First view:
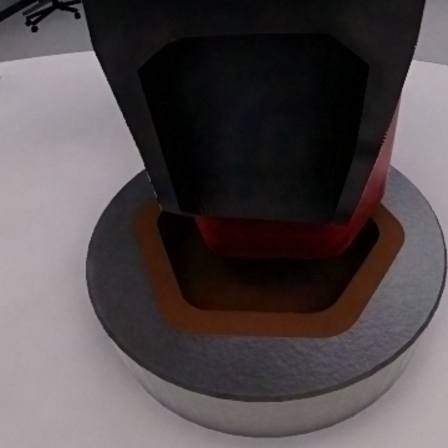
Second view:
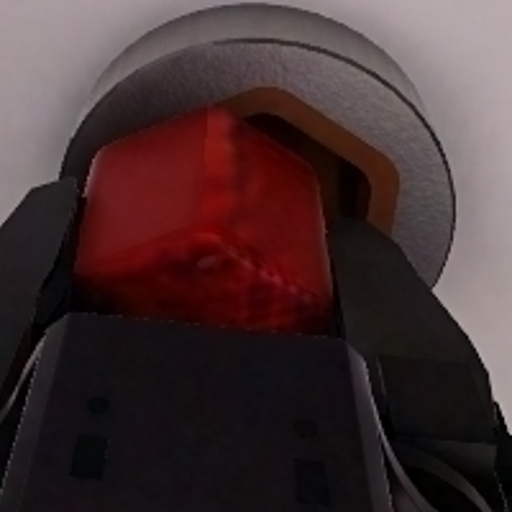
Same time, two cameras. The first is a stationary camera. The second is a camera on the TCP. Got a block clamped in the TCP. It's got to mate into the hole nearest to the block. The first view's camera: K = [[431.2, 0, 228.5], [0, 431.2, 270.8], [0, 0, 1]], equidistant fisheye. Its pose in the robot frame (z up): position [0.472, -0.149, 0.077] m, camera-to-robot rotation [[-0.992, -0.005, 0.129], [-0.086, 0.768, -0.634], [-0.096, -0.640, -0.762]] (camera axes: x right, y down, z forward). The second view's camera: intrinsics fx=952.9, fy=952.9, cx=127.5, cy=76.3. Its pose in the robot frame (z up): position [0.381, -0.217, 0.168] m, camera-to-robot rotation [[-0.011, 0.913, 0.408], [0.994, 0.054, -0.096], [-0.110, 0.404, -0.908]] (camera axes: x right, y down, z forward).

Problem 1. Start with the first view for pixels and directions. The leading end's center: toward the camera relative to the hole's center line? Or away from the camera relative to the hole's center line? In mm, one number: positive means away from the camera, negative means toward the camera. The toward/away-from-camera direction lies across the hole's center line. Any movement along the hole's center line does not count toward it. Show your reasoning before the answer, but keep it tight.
The first view: leading end at (279, 190), hole at (264, 225)
The second view: leading end at (200, 209), hole at (251, 223)
Let g be the gap along the axis, d the offset away from the first view's camera, and s the offset to the right in the first view
s ≈ 3.2 mm
In the first view it looks 7.2 mm out along the axis: 0.72 g + 0.69 d - 0.02 s = 7.2
In the second view it looks -9.0 mm across the axis (right is positive): -1.0 d + 0.04 s = -9.0
Solving: g = 1.3 mm, d = 9.1 mm
Answer: 9.1
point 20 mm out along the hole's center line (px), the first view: (259, 138)
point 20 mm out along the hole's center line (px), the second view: (251, 289)
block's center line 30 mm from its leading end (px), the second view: (194, 313)
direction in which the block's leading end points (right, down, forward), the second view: [0.10, -0.40, 0.91]
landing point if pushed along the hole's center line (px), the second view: (201, 206)
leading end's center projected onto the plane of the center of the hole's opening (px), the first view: (279, 194)
